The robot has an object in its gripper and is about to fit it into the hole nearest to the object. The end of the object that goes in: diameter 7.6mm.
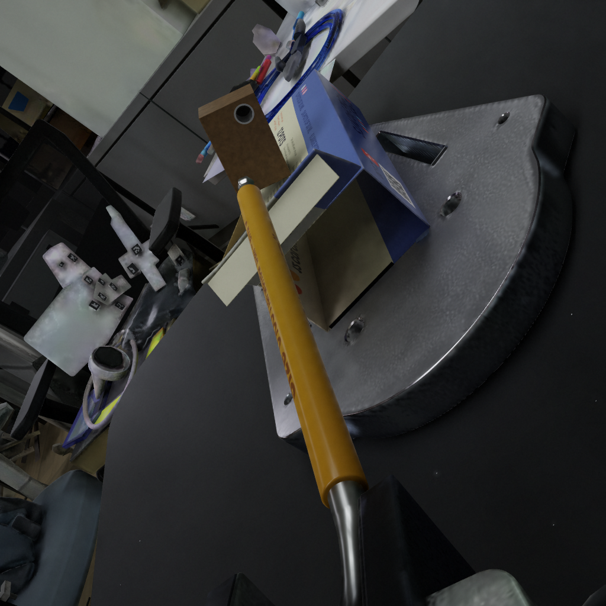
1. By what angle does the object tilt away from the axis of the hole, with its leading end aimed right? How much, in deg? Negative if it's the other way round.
-2
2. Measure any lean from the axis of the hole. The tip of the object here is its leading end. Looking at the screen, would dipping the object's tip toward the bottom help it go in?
Yes
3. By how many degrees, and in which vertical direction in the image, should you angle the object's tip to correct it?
4° down
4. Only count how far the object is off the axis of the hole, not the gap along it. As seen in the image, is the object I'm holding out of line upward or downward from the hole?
upward
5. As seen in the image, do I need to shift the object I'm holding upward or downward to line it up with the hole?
downward
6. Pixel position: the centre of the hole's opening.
(244, 114)
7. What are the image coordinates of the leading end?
(245, 182)
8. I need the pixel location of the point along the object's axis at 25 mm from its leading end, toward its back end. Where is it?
(254, 211)
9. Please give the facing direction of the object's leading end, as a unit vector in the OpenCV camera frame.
[-0.18, -0.49, 0.85]
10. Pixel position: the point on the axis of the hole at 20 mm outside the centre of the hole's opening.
(246, 122)
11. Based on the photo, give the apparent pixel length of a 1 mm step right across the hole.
2.0
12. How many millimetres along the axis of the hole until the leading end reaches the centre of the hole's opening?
Hard to tell when looking along the axis: roughly 133 to 172 mm. A side view would help.
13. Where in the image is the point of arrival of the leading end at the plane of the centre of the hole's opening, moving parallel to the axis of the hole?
(225, 102)
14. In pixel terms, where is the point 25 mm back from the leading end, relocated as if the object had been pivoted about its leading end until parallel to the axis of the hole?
(250, 206)
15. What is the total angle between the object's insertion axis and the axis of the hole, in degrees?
4
